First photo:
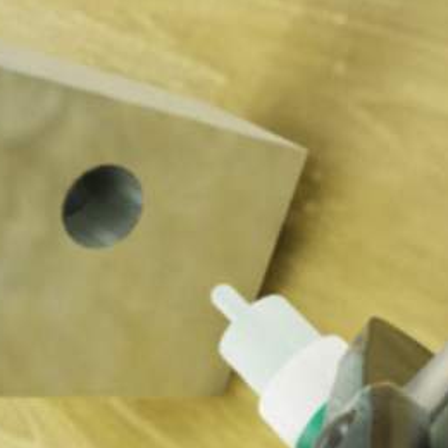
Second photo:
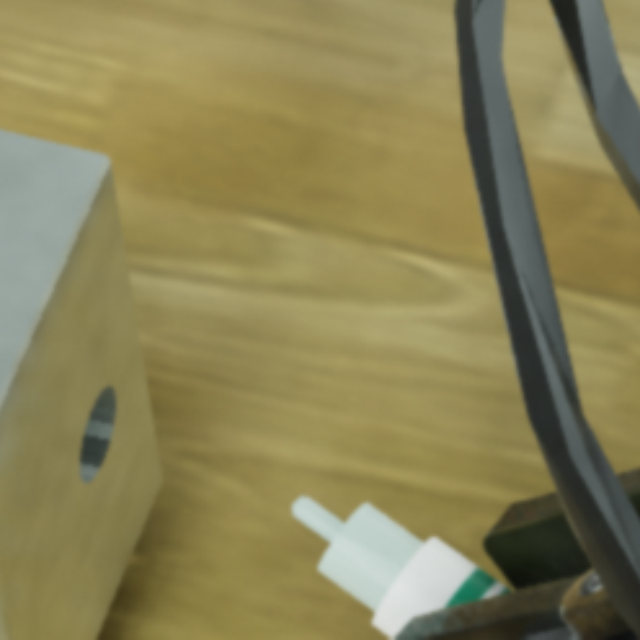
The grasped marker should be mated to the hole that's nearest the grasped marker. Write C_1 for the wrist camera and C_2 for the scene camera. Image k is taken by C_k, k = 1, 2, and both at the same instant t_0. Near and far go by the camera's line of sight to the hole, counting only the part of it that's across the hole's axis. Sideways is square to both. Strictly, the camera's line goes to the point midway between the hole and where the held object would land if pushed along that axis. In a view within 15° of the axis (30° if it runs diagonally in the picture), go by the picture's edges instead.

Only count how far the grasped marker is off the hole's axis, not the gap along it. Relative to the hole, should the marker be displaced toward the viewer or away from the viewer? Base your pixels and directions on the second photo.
Toward the viewer

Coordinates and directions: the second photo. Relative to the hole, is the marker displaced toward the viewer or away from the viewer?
Away from the viewer

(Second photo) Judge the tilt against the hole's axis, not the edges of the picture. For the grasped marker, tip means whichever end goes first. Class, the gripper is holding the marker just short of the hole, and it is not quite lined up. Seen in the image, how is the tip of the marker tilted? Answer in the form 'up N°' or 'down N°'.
up 21°

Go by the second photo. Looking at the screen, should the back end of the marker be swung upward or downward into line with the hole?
upward

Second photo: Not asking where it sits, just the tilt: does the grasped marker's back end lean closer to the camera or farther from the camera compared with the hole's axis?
farther
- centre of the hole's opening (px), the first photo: [103, 207]
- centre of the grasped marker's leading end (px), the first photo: [216, 288]
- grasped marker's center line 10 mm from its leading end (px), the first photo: [263, 337]
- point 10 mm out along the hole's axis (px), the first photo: [138, 230]
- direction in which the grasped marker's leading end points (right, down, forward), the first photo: [-0.68, -0.64, 0.35]
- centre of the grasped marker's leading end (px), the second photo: [294, 501]
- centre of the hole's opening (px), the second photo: [98, 434]
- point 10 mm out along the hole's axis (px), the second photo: [168, 452]
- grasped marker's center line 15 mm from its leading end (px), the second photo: [386, 568]
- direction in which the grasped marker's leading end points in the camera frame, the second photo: [-0.79, -0.56, 0.26]
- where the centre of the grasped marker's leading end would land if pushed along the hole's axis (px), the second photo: [95, 449]
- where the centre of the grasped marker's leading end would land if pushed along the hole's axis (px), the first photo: [111, 217]
